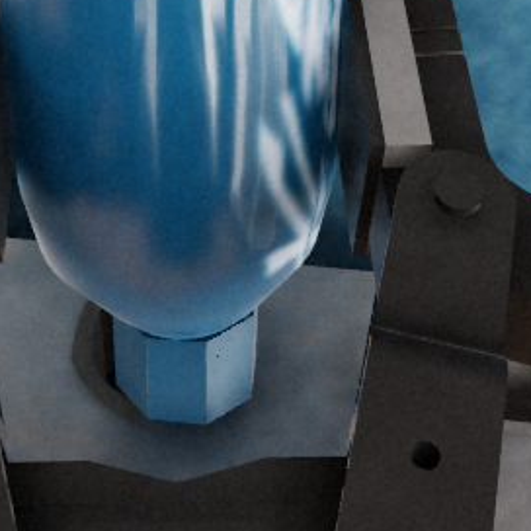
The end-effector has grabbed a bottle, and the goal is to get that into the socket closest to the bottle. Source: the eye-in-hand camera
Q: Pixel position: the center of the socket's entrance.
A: (163, 339)

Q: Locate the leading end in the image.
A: (187, 371)

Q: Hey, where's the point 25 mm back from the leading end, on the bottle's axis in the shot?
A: (183, 240)

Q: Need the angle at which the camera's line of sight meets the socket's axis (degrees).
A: 37

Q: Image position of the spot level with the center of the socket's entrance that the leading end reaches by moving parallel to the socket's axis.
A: (187, 378)

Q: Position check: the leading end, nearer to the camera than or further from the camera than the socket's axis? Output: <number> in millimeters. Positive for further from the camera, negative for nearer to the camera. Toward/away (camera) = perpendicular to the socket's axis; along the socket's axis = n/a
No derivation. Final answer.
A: -7.3

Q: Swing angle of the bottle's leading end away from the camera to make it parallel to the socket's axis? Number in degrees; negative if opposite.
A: +9

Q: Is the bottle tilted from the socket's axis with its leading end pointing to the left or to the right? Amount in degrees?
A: 0°
